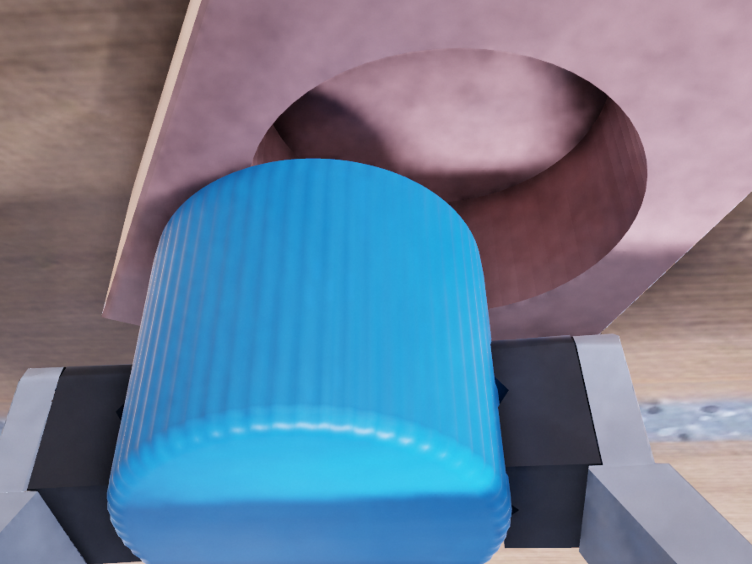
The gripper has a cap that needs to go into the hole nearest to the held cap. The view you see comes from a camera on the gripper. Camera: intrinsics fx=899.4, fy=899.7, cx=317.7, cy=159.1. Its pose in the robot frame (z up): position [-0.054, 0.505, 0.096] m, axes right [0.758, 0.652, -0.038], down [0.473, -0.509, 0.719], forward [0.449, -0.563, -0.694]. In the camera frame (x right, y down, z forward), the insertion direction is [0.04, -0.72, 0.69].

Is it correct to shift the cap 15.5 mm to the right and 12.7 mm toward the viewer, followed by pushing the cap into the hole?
Not yet. Tilt the cap's back end 4° away from the viewer, pivoting on its leading end. Then make that move, and slide it straight in.
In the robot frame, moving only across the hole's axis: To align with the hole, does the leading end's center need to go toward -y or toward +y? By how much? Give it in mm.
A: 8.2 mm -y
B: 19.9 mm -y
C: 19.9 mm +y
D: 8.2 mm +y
C
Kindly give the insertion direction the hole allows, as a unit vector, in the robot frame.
[0.00, 0.00, -1.00]
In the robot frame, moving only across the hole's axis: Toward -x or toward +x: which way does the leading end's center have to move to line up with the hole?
+x
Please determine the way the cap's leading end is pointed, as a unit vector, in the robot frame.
[0.04, -0.06, -1.00]
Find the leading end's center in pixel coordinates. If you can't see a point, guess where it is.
[317, 279]
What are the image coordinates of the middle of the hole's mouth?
[443, 201]
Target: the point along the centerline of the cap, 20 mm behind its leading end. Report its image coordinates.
[312, 415]
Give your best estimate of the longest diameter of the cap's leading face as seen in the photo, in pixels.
326
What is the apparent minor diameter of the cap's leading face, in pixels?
214
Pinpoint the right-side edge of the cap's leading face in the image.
[481, 277]
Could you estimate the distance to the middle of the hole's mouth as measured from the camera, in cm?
10.8 cm
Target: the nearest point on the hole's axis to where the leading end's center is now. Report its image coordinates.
[444, 213]
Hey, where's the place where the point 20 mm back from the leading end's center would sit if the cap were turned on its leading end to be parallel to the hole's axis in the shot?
[311, 422]
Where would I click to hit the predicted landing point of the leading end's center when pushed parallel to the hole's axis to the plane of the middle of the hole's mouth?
[318, 267]
